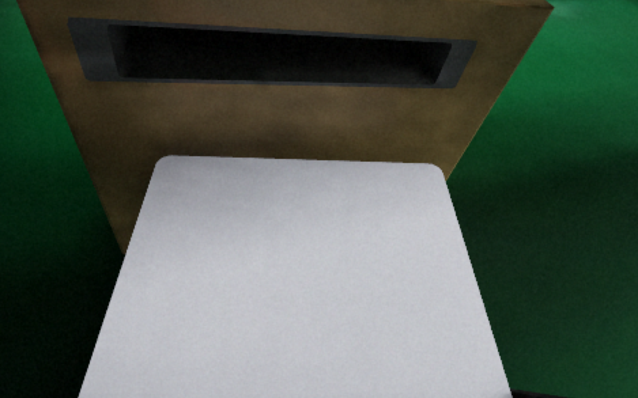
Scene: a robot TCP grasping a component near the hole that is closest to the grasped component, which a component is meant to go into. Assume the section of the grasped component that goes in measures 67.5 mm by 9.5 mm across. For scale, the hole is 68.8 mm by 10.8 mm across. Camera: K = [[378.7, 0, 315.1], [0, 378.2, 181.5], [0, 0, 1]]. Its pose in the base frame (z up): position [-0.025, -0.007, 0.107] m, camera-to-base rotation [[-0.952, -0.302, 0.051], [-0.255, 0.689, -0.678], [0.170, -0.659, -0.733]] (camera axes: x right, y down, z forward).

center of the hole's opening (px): (296, 59)
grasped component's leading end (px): (302, 171)
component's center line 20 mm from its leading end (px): (301, 241)
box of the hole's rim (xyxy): [105, 24, 453, 85]
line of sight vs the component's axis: 49 degrees
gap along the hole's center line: 7.4 mm
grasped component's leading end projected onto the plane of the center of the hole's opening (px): (297, 150)

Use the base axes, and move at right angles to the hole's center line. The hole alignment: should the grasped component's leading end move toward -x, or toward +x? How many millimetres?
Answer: 3.4 mm +x

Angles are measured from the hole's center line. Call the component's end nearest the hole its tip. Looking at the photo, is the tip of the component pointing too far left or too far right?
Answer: It's pointing too far right.

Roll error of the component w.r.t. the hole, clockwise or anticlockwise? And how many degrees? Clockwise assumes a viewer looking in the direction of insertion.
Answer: 5 degrees anticlockwise

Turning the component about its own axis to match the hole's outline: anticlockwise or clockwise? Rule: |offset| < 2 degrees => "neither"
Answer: clockwise

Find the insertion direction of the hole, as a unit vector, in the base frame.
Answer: [0.44, -0.90, 0.00]

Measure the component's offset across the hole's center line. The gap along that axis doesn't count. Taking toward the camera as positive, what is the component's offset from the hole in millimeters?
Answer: -26.0 mm

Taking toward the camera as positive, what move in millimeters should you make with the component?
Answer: 26.0 mm
